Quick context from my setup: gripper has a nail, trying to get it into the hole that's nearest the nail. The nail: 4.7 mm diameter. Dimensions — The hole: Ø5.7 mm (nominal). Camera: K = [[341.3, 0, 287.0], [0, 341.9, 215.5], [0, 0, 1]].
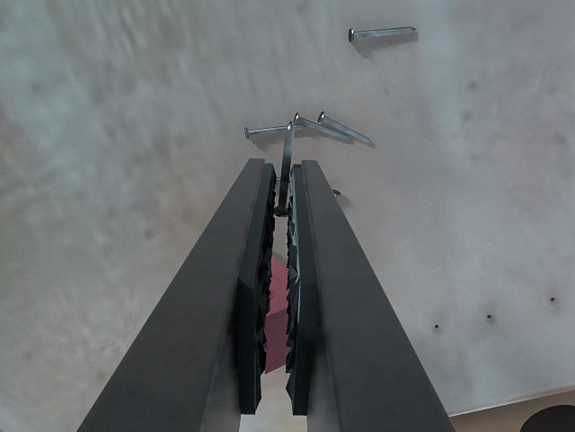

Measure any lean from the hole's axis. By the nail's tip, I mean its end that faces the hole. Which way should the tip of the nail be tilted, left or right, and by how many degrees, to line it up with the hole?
Right, 6 degrees
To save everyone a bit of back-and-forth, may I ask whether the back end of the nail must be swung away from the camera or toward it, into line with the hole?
Away
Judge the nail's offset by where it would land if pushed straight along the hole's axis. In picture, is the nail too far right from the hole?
Yes
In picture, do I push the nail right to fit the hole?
No
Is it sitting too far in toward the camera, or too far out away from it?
Too far in toward the camera
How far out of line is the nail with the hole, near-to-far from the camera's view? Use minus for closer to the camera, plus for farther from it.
-10 mm
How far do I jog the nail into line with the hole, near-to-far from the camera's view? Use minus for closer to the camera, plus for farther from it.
+10 mm
